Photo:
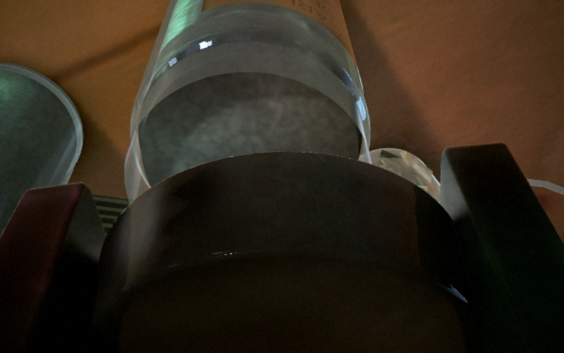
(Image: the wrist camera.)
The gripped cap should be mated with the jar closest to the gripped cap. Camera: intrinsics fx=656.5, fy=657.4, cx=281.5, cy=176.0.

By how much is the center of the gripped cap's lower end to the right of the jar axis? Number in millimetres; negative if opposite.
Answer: 5

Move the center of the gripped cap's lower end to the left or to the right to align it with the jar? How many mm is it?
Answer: Left, 5 mm

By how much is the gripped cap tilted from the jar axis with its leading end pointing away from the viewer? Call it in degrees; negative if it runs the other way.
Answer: -11

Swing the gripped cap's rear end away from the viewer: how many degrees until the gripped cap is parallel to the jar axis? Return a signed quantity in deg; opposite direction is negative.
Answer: -11

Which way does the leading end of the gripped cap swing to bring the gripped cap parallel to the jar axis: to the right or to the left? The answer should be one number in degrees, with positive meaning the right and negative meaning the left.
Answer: 0

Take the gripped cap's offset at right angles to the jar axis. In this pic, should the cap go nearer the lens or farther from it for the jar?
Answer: Farther

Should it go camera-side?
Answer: No.

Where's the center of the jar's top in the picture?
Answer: (250, 157)

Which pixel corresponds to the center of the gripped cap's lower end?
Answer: (282, 281)

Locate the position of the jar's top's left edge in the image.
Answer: (140, 156)

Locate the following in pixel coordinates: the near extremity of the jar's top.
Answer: (249, 55)

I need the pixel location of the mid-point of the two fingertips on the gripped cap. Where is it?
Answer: (274, 220)

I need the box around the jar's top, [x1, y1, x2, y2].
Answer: [140, 56, 358, 241]

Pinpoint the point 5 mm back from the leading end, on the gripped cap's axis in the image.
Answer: (283, 315)

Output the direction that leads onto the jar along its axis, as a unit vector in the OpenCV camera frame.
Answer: [-0.02, -0.56, 0.83]

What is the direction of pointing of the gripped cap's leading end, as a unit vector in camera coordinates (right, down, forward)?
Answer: [-0.02, -0.70, 0.71]

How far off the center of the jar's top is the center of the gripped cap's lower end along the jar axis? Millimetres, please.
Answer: 33 mm

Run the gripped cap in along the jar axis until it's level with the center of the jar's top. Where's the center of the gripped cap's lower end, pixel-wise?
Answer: (278, 142)
